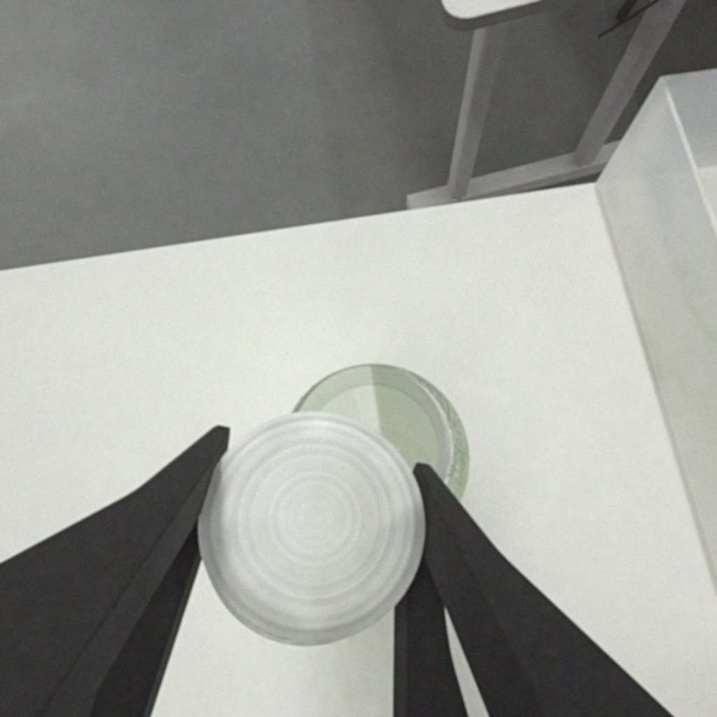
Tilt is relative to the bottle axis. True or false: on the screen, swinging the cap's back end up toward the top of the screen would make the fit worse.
True

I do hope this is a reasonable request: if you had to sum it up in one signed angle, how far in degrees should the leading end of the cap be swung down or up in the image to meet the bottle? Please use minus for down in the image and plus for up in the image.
+10°

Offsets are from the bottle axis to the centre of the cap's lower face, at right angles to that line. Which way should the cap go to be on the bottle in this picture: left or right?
right

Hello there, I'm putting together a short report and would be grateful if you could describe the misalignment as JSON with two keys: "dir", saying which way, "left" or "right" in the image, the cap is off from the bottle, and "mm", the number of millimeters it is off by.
{"dir": "left", "mm": 10.8}

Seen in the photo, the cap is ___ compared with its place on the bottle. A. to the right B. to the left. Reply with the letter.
B

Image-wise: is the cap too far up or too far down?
Too far down

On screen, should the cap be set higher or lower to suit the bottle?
higher

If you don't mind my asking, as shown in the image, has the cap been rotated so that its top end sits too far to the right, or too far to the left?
Its top end sits 11° too far to the right.

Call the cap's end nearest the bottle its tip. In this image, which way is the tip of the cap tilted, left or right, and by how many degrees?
Left, 11 degrees

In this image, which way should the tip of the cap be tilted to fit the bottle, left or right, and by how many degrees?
Right, 11 degrees
